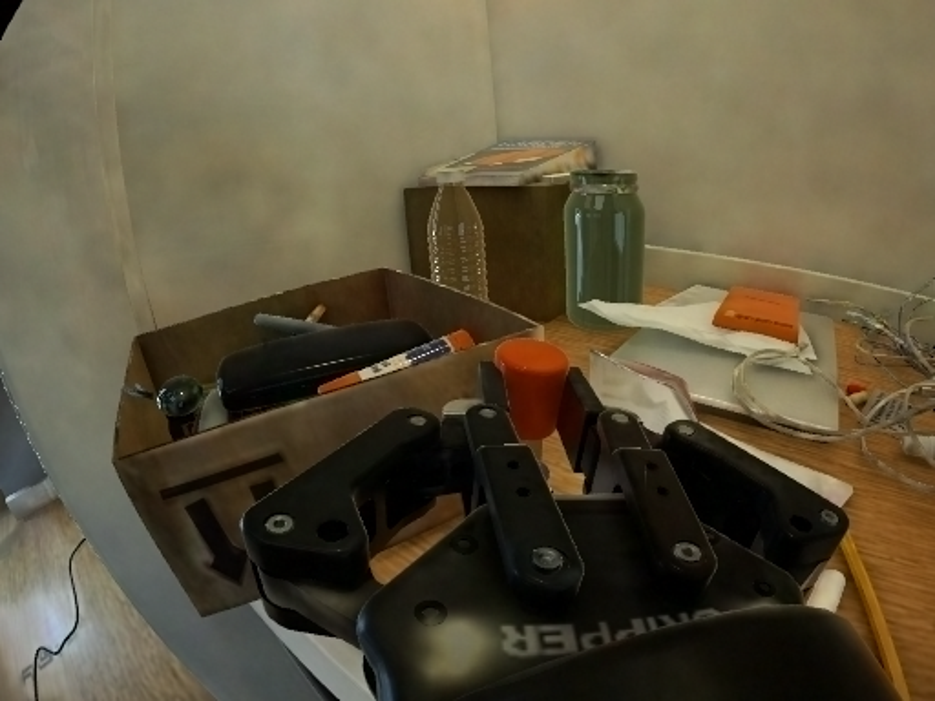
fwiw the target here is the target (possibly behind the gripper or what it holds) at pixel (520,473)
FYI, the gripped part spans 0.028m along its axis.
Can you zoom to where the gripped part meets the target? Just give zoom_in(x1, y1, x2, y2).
zoom_in(410, 310, 620, 520)
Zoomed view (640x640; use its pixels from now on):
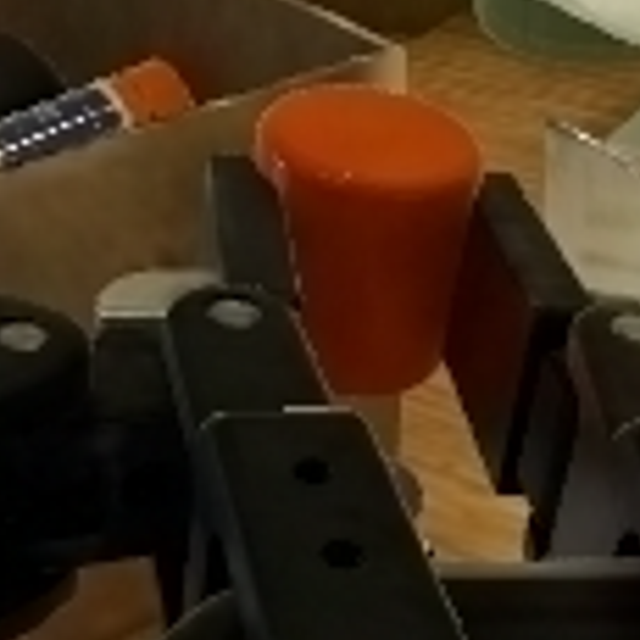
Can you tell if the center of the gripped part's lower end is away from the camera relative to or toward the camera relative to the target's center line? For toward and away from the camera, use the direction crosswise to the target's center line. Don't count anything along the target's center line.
Away
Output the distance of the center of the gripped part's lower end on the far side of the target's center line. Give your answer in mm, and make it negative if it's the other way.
12.1
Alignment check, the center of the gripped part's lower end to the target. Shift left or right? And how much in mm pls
Left, 0.8 mm
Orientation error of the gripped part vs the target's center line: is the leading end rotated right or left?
Left
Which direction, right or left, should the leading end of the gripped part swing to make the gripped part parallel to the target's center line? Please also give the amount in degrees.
Right, 10.1°
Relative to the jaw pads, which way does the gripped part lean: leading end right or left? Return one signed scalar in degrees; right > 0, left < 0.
-0.5
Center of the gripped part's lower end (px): (337, 333)
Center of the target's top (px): (334, 498)
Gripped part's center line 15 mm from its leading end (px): (357, 228)
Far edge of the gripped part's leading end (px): (336, 275)
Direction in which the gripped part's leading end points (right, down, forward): [-0.09, 0.89, 0.45]
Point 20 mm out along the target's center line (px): (331, 362)
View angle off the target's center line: 50.7°
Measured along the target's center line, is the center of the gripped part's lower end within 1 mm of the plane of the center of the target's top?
No
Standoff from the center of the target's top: 16.0 mm
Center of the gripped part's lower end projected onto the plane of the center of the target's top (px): (340, 438)
